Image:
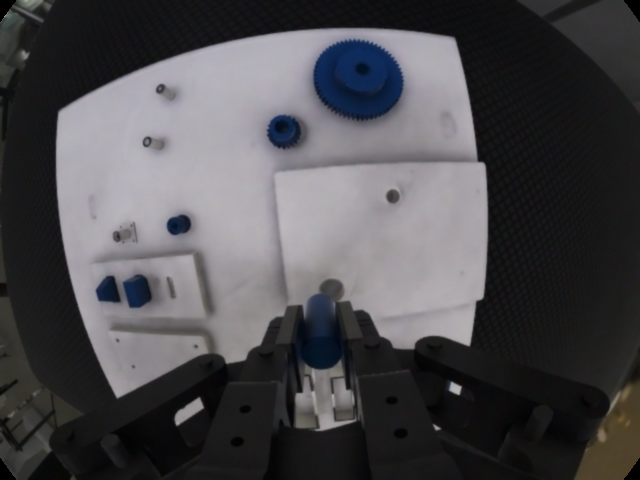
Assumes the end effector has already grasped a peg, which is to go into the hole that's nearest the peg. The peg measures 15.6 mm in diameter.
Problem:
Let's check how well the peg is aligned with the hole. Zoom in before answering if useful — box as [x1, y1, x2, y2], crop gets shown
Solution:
[260, 250, 380, 370]
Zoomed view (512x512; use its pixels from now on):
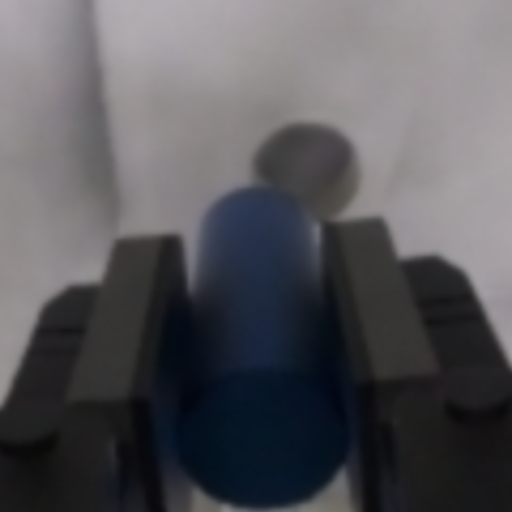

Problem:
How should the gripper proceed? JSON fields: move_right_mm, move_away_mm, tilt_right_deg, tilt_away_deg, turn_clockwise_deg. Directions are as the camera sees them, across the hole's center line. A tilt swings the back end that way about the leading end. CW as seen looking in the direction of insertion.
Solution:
{"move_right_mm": 7.9, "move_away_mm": 4.1, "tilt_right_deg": 0, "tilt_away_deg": 2, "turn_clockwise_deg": 0}
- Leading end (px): (257, 241)
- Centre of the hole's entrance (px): (306, 175)
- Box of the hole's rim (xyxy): [251, 123, 360, 225]
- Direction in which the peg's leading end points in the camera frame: [-0.01, -0.14, 0.99]
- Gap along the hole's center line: 32.7 mm
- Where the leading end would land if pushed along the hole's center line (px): (253, 156)
